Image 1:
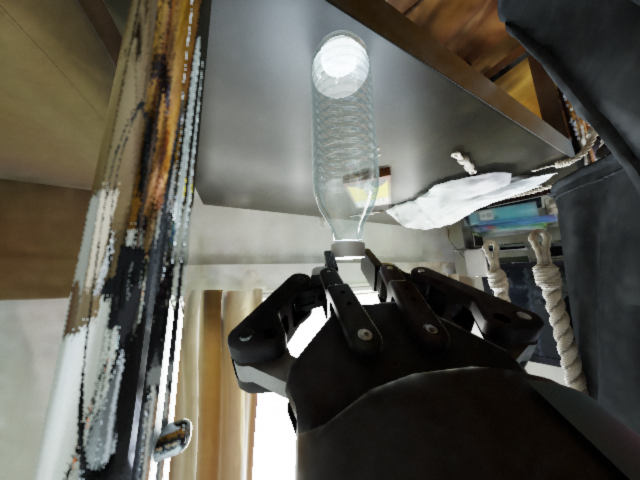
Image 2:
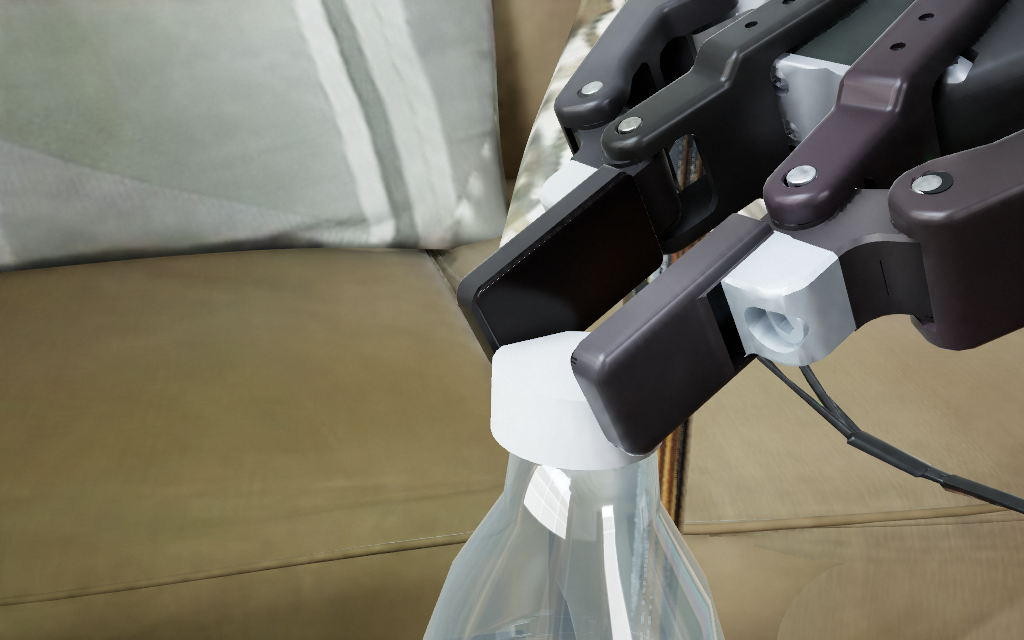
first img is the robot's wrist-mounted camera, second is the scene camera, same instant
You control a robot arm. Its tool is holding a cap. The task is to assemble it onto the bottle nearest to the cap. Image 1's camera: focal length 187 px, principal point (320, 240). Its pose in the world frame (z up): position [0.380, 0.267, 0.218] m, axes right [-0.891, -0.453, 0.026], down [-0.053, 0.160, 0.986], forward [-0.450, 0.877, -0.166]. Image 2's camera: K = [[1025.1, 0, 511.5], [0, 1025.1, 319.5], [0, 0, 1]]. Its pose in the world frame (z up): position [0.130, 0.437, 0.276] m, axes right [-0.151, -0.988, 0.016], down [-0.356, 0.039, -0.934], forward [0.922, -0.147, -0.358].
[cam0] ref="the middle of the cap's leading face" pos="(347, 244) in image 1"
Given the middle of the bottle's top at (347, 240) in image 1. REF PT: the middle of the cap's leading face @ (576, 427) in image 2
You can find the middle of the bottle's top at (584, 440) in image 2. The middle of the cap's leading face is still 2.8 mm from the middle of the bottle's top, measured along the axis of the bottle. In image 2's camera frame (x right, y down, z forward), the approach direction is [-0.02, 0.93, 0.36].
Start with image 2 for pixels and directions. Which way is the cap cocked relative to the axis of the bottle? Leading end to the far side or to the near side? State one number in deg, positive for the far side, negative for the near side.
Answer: 0
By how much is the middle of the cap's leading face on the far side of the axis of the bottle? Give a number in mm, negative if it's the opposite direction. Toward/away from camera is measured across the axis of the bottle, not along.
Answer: -1.1
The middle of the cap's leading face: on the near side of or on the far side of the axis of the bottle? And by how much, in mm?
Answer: 1.1 mm to the near side
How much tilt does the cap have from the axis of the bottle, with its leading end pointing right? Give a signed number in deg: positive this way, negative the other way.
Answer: -1
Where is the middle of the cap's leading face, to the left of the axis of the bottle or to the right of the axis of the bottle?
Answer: Left
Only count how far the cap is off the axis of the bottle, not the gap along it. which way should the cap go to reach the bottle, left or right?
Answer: right
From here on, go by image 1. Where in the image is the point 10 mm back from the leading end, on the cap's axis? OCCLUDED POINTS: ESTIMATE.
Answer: (348, 255)
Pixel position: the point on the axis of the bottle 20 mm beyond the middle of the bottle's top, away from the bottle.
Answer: (348, 264)
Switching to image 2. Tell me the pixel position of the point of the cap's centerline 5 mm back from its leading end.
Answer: (578, 401)
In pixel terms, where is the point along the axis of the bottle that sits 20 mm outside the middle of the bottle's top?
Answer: (589, 332)
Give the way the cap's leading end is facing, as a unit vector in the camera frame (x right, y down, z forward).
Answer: [-0.03, 0.93, 0.35]
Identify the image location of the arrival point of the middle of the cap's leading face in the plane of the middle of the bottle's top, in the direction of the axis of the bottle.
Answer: (576, 442)
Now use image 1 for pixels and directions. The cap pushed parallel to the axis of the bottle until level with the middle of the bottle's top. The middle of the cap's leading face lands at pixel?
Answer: (347, 241)
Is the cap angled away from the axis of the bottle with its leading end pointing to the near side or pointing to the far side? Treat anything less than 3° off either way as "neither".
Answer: neither
